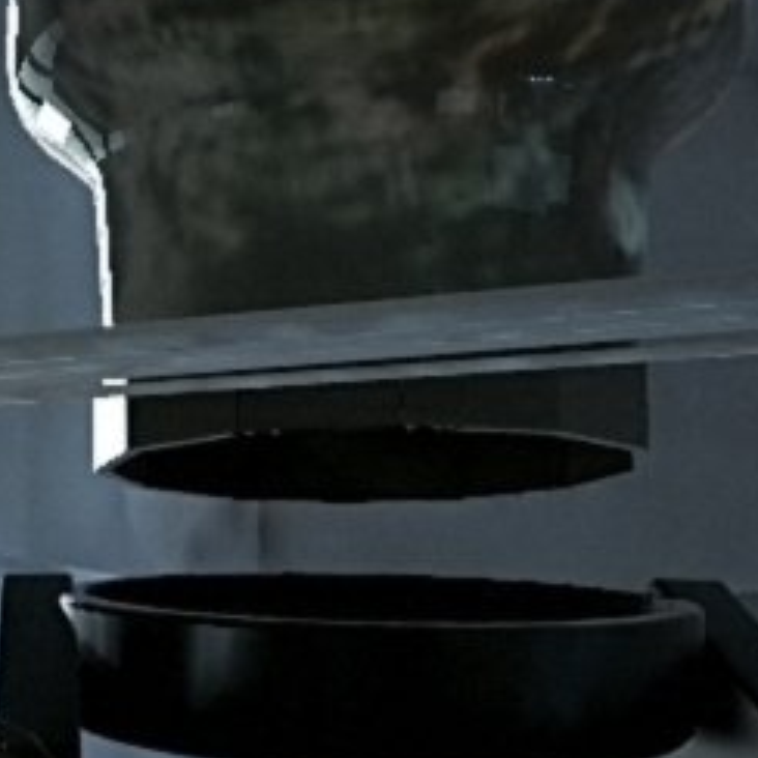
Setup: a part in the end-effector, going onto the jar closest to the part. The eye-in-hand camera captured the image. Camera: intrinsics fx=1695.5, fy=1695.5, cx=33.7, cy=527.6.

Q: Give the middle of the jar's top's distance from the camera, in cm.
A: 16.6 cm

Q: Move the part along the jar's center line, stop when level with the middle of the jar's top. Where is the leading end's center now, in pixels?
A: [368, 469]

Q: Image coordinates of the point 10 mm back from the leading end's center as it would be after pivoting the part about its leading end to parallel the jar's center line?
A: [368, 700]

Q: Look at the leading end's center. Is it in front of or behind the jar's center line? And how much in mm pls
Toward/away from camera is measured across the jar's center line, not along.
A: 3 mm in front

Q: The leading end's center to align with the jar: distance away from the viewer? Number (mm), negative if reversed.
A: 3

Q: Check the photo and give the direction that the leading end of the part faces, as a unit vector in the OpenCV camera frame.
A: [0.01, -1.00, -0.05]

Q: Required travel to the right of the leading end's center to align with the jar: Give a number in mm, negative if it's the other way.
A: 0

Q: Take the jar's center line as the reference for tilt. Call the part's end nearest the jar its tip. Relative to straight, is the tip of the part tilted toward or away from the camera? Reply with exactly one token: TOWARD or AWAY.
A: TOWARD

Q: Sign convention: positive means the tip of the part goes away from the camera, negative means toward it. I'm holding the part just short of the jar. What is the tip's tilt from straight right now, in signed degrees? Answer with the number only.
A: -8

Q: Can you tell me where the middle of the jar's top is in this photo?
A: [367, 473]

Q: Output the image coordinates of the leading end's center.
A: [368, 594]

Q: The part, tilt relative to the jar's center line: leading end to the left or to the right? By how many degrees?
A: 1° right
